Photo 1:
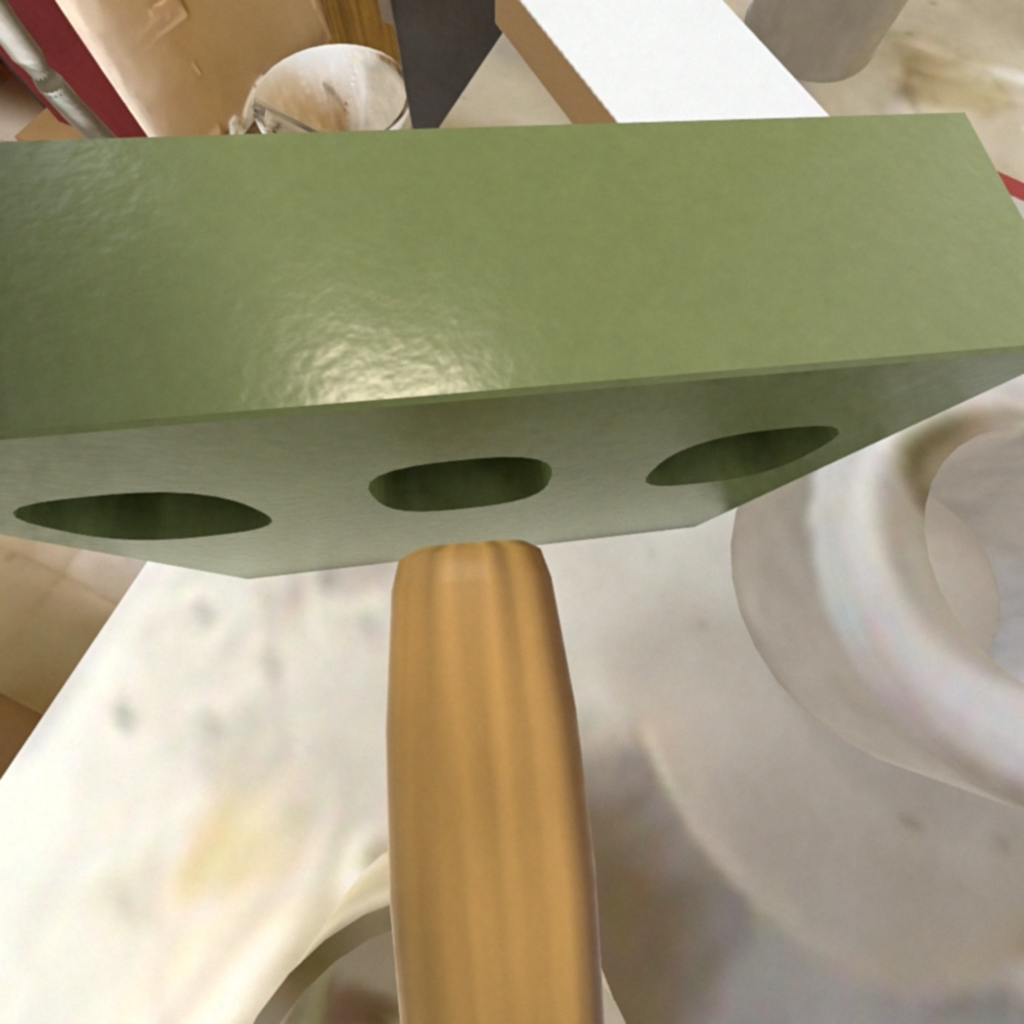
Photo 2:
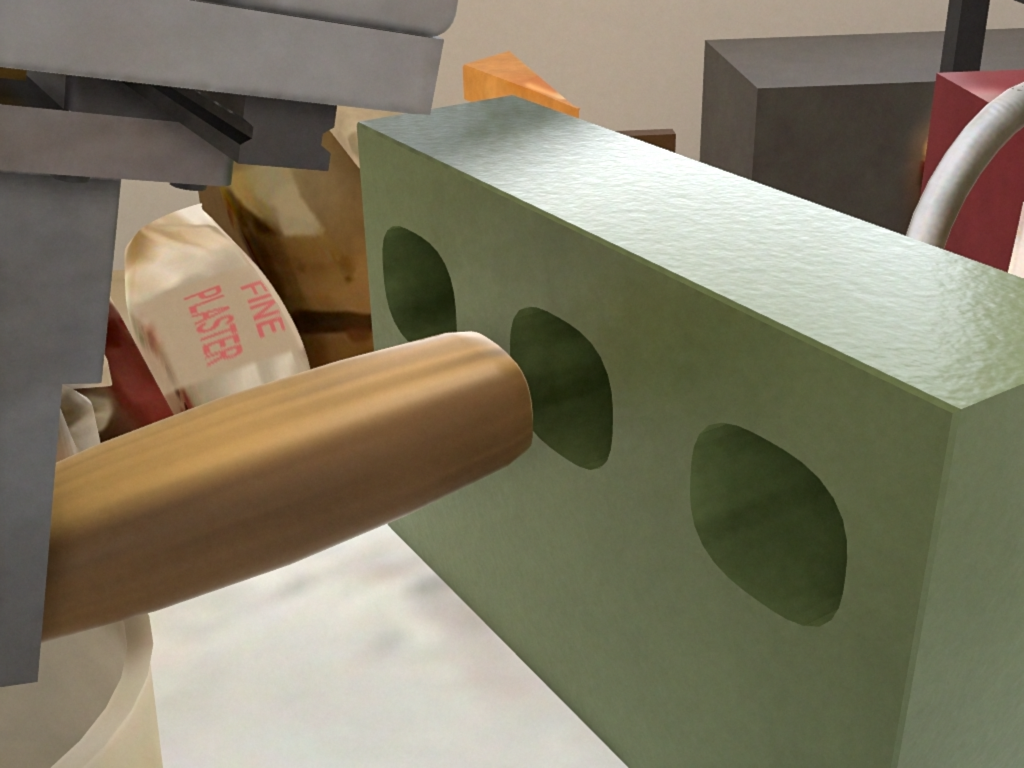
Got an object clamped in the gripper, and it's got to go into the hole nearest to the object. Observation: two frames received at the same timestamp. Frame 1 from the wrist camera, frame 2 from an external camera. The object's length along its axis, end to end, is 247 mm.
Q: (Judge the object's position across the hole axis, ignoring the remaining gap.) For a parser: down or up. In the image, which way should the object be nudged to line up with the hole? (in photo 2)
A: down
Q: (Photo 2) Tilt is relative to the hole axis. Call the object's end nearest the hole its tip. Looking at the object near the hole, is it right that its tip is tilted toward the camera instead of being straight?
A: Yes
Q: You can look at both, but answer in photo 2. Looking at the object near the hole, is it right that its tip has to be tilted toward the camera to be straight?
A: No
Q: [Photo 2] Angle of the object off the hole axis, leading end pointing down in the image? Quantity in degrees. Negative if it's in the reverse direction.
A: -3
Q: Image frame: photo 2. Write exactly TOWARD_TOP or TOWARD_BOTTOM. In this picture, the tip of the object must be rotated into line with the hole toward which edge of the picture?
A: TOWARD_BOTTOM
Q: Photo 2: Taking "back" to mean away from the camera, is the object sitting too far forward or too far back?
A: too far forward
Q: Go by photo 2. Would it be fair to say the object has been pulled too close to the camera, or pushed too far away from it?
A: pulled
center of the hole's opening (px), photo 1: x=463, y=488
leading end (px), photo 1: x=470, y=547
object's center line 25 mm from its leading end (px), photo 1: x=482, y=709
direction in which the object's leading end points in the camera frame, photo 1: [-0.09, -0.98, 0.18]
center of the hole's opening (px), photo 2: x=558, y=387
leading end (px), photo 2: x=504, y=388
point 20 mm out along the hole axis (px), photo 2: x=460, y=418
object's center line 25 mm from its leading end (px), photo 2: x=370, y=437
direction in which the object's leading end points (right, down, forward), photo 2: [0.85, -0.31, 0.42]
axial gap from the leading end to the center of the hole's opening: 11.4 mm
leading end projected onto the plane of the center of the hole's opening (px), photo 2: x=559, y=371
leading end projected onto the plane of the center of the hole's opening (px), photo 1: x=464, y=482
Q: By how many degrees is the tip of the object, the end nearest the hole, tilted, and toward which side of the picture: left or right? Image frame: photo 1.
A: 2° to the right
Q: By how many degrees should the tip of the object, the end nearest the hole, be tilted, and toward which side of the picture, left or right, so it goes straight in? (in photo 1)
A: 2° to the left
